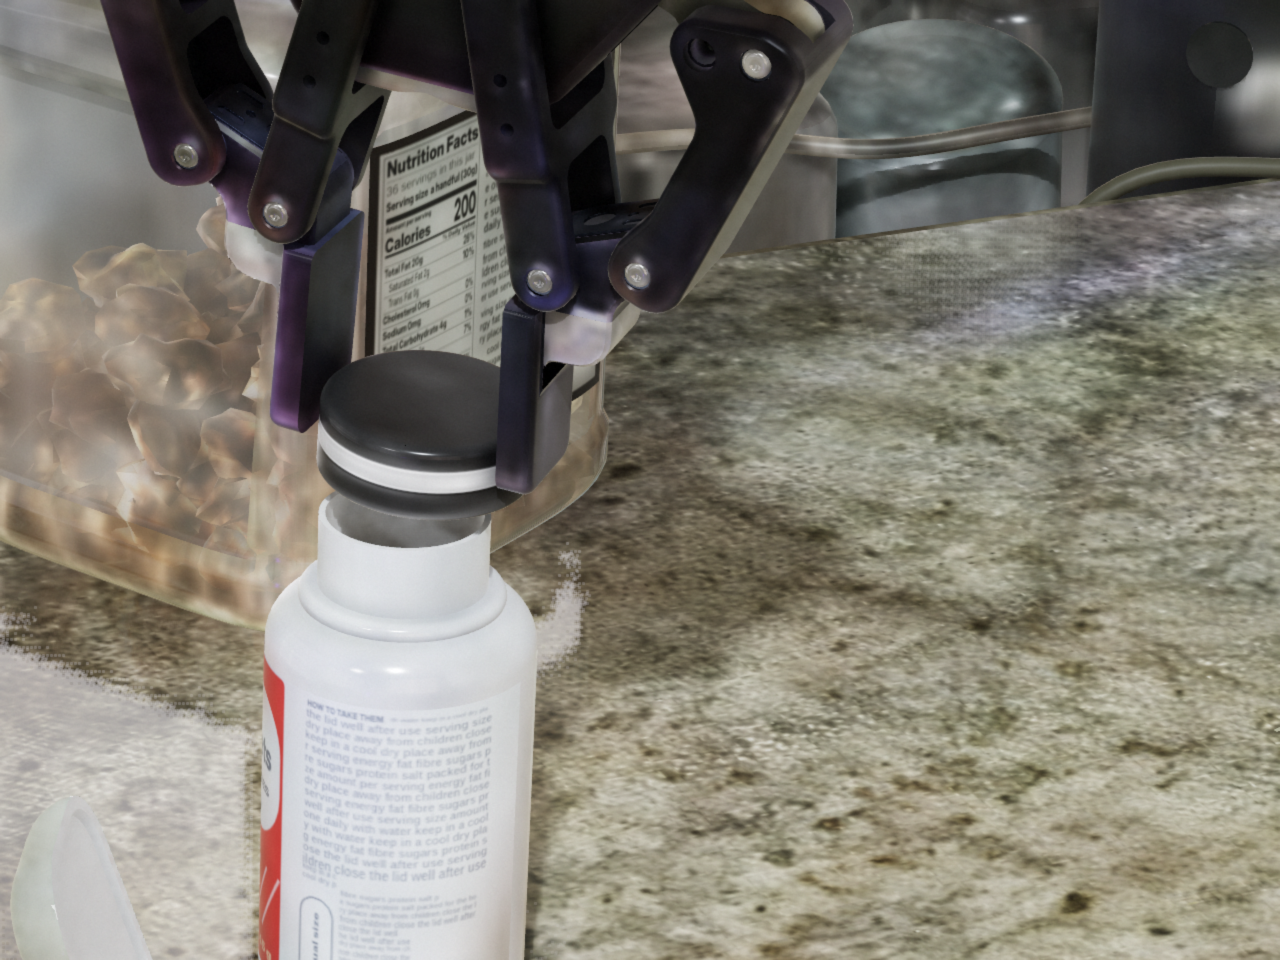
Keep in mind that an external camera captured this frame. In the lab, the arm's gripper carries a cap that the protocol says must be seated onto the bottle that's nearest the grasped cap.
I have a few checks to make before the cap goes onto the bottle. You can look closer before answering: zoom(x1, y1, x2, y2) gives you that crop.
zoom(200, 280, 560, 640)
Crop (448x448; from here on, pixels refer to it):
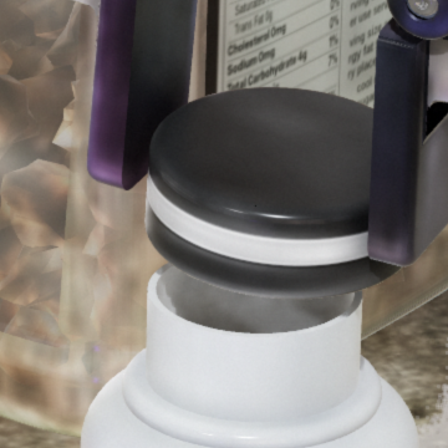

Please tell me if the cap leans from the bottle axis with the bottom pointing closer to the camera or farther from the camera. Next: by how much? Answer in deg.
Farther, 4.7 deg

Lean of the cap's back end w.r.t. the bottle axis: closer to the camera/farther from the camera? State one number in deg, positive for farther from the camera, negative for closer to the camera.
-4.7

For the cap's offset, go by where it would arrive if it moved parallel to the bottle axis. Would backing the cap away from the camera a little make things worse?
Yes

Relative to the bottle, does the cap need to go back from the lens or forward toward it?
Forward toward the lens, 3 mm.

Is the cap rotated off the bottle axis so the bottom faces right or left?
Left

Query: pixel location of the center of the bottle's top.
(255, 290)

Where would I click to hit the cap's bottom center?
(280, 232)

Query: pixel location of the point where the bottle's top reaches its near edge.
(254, 337)

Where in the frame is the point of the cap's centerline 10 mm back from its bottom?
(285, 173)

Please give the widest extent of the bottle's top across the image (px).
215 px

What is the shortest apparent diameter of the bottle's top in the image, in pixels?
91 px

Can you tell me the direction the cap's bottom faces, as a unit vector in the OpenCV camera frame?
[-0.09, 0.87, 0.49]

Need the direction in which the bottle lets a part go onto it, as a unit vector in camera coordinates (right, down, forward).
[-0.05, 0.91, 0.42]

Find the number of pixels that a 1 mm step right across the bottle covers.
6.8

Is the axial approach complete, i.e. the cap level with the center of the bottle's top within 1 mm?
No

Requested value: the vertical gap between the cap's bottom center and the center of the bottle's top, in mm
8 mm

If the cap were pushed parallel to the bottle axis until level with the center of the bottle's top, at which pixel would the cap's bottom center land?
(278, 283)

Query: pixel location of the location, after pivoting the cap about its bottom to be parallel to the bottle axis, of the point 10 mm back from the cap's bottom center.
(282, 170)

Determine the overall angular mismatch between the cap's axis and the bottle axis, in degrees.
5.3 deg
